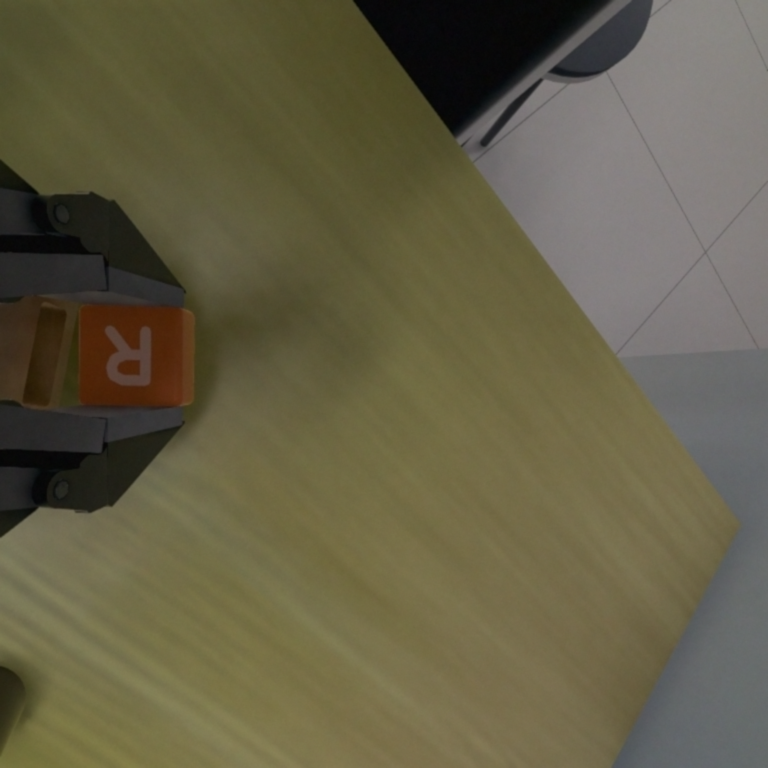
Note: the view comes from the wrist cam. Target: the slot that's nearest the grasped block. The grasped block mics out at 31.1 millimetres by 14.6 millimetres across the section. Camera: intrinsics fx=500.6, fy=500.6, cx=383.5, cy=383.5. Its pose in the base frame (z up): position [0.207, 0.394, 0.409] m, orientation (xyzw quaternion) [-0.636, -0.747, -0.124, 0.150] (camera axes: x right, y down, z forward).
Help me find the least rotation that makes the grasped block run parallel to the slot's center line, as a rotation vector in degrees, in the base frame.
[-4, 2, -8]
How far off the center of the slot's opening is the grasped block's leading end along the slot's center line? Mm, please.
12.8 mm
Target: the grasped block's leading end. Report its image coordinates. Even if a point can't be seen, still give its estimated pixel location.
(88, 355)
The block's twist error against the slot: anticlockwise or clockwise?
The twist error is anticlockwise.
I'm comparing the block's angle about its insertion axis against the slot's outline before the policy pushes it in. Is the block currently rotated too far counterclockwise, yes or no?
Yes.
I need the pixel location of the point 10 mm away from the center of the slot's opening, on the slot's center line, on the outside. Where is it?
(79, 360)
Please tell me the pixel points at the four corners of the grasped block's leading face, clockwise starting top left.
(76, 303), (100, 310), (99, 403), (76, 405)
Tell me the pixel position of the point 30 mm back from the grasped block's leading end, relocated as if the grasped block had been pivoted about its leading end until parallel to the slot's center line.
(185, 370)
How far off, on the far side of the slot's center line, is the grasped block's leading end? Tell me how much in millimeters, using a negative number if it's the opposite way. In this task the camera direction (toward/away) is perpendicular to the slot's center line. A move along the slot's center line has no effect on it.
-0.5
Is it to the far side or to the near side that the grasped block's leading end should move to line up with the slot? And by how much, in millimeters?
far side, 0.5 mm
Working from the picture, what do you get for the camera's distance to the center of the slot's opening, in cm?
19.1 cm
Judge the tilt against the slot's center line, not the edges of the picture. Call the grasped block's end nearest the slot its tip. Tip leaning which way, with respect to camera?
Away from the camera.
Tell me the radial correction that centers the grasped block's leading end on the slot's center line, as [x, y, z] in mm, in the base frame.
[2.0, 0.1, -0.5]
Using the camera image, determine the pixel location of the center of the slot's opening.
(45, 355)
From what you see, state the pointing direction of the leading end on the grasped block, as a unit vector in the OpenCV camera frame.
[-1.00, -0.01, -0.06]
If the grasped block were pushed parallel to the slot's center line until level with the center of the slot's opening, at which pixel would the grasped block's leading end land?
(45, 349)
